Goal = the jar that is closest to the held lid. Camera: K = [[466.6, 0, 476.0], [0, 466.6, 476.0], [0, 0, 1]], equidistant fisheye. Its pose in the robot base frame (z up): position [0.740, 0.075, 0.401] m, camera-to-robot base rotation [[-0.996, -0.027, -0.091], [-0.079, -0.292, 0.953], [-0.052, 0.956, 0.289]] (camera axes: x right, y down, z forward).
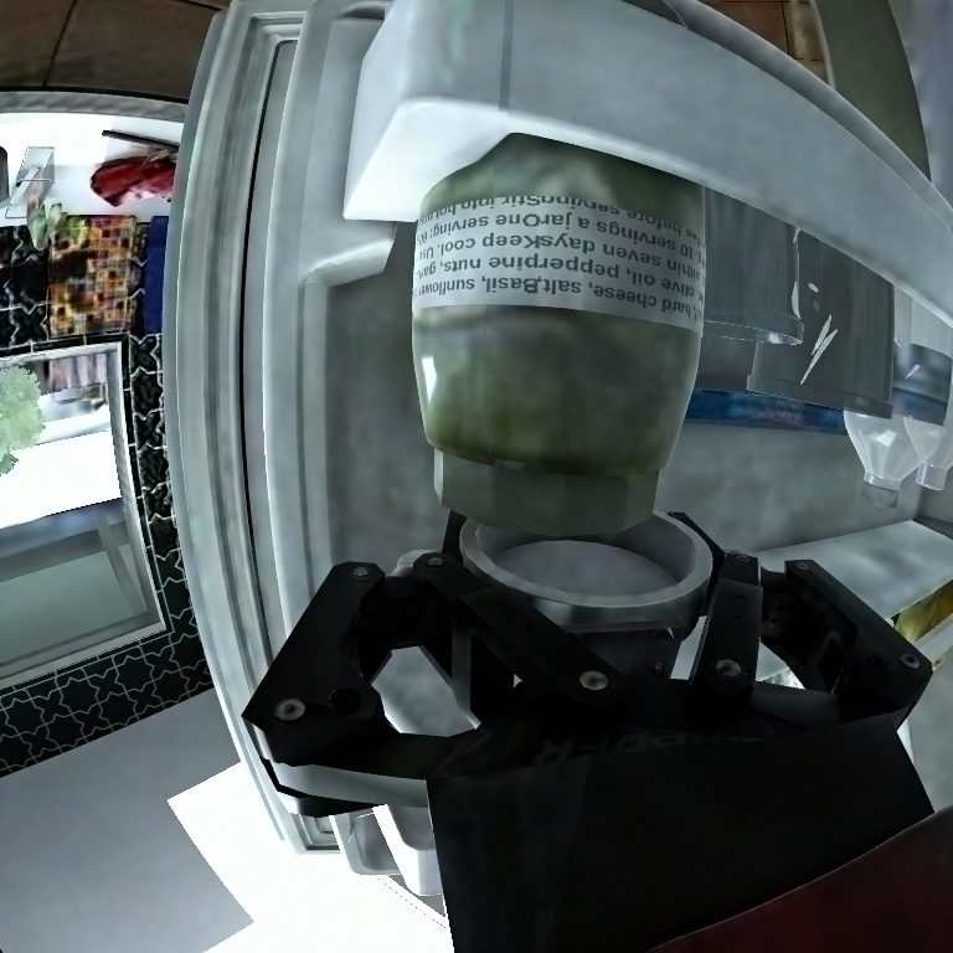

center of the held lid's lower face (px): (588, 536)
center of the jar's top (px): (543, 493)
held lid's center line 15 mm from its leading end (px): (582, 580)
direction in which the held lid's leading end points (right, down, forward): [0.03, -0.95, -0.30]
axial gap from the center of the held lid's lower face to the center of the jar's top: 7.8 mm
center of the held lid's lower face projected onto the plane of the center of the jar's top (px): (591, 511)
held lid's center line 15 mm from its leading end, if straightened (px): (581, 581)
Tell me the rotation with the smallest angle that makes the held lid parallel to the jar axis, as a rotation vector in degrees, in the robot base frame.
[0, 1, 0]
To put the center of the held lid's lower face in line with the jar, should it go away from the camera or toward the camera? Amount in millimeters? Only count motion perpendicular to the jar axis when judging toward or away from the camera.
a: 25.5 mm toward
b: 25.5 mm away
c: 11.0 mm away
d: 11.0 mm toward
c
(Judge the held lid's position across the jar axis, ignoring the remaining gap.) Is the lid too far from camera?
No
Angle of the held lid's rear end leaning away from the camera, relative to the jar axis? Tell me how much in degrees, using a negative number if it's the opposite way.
1
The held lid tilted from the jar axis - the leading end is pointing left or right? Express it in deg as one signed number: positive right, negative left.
-1
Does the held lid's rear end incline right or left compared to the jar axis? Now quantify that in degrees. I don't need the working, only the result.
right, 1 degree
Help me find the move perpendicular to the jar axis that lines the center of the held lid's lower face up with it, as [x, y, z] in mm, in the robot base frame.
[11.0, 14.9, 0.0]
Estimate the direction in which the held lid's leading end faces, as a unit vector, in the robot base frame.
[0.02, -0.01, -1.00]
